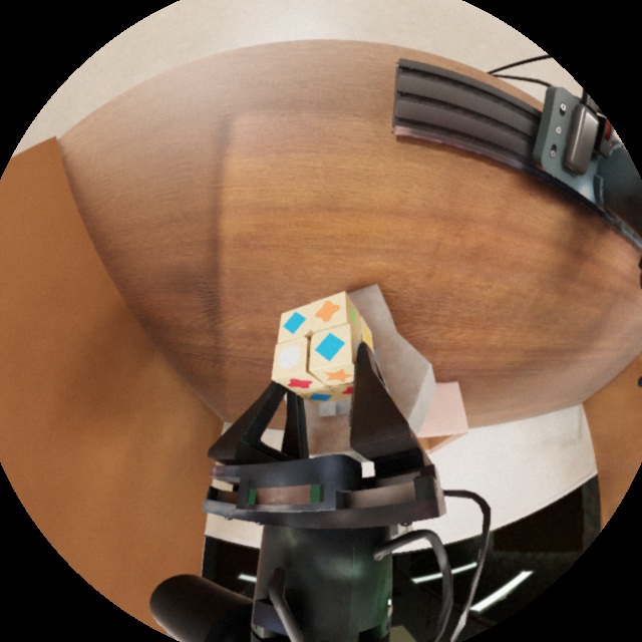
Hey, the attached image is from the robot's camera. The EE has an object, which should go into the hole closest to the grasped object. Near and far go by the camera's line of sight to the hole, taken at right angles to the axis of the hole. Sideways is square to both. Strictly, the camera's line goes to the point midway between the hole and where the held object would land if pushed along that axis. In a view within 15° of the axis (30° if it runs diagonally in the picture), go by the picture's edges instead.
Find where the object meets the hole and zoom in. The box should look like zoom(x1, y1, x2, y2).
zoom(260, 280, 410, 430)
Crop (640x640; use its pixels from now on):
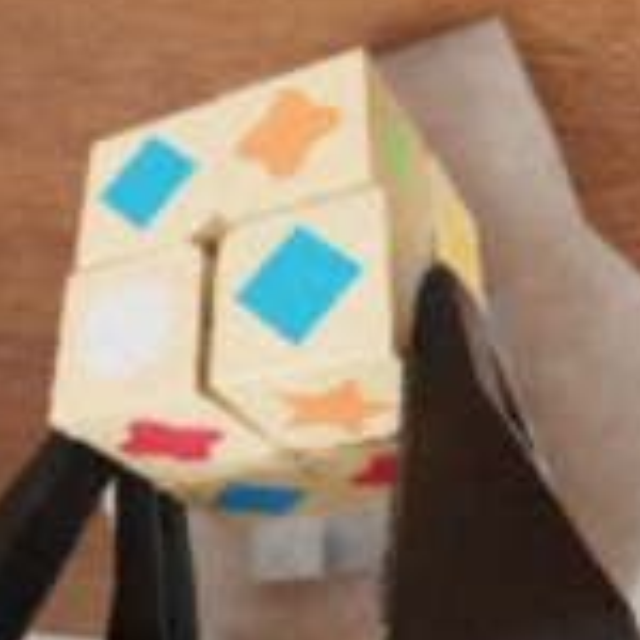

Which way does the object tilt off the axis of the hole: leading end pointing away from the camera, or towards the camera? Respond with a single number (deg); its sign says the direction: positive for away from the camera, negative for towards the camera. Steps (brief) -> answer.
Leading end at (354, 375)
50 mm back along its center line: (209, 230)
If it were straight, that would be at (208, 205)
The difference has a component of 17.4 px towards the camera
At about 4.61 px/mm, that's 17.4 / 4.61 = 3.8 mm
Its tail end leans asin(3.8 / 50) = 4° that way, so its leading end points away from the camera
=> 4

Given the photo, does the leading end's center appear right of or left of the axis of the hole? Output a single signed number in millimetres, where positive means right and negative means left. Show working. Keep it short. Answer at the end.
Leading end at (354, 375), hole at (380, 436)
Gap along the axis ≈ 19.9 mm
Pushed straight in, it lands at (397, 424)
Its miss has a component of 21.2 px right
Scale that way ≈ 5.31 px/mm
Offset = 21.2 / 5.31 = 4.0 mm
=> 4.0
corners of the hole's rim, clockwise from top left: (266, 348), (502, 290), (522, 543), (250, 583)
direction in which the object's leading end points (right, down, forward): [0.47, 0.54, 0.70]
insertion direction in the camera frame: [0.47, 0.61, 0.64]
